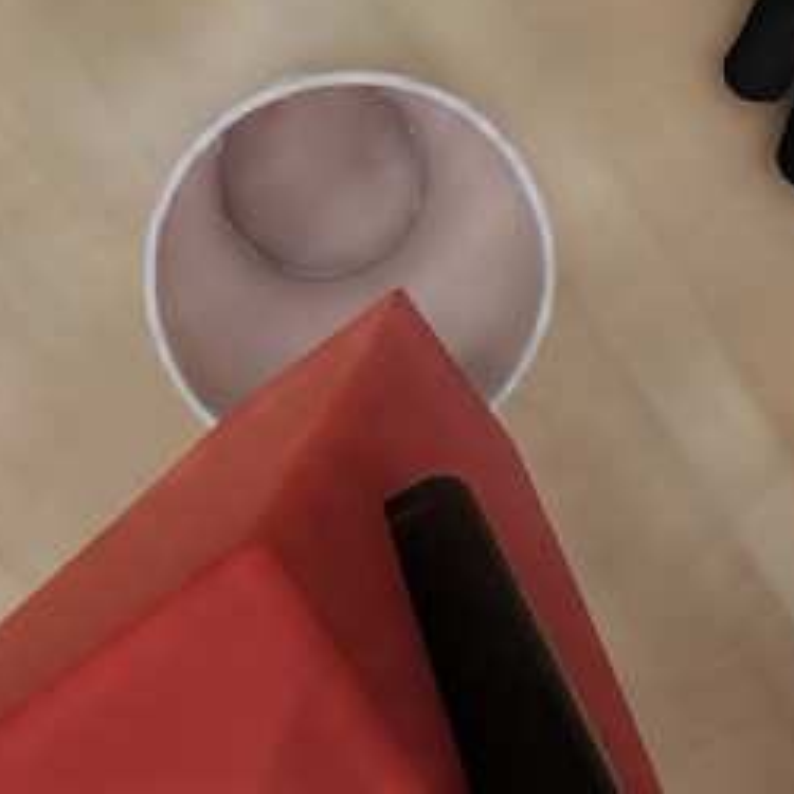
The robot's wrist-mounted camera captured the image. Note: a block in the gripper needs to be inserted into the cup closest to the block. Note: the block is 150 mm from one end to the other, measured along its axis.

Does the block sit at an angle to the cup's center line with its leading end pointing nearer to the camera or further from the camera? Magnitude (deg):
further, 19.2°
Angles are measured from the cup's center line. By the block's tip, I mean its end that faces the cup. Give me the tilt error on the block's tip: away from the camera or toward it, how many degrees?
Away from the camera, 19.2°
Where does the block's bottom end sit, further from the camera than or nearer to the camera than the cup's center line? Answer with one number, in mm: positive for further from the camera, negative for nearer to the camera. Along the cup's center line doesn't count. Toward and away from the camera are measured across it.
24
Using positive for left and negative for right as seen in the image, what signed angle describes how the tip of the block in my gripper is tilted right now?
-5.7°
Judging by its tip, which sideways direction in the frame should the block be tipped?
Left
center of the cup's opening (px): (352, 281)
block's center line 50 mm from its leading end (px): (356, 501)
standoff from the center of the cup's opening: 9 mm
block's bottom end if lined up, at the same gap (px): (357, 299)
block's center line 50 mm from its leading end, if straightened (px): (427, 611)
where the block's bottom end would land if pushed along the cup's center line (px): (370, 401)
